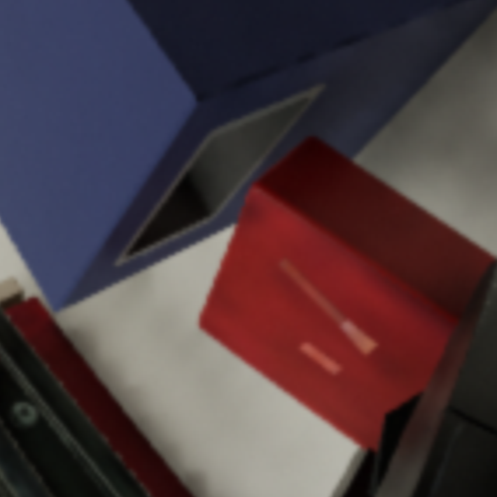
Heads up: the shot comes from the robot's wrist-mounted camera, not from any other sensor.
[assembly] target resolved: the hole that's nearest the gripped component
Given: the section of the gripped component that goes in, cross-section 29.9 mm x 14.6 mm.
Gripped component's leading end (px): (248, 231)
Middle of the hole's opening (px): (211, 182)
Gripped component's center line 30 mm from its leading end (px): (432, 364)
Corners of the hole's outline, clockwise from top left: (210, 137), (314, 94), (212, 215), (121, 259)
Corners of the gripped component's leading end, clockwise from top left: (250, 180), (311, 129), (246, 270), (189, 323)
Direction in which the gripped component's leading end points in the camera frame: [-0.78, -0.55, 0.31]
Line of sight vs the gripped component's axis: 78°
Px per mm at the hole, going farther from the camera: 1.7
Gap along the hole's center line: 7.7 mm
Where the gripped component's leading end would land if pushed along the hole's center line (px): (216, 184)
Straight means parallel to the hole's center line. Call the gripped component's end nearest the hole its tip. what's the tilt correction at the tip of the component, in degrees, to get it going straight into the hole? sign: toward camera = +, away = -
+3°
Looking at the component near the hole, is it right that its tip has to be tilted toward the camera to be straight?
Yes
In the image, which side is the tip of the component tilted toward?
Left
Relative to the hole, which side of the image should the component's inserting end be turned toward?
Right
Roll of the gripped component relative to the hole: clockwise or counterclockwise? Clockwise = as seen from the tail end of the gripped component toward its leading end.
Clockwise
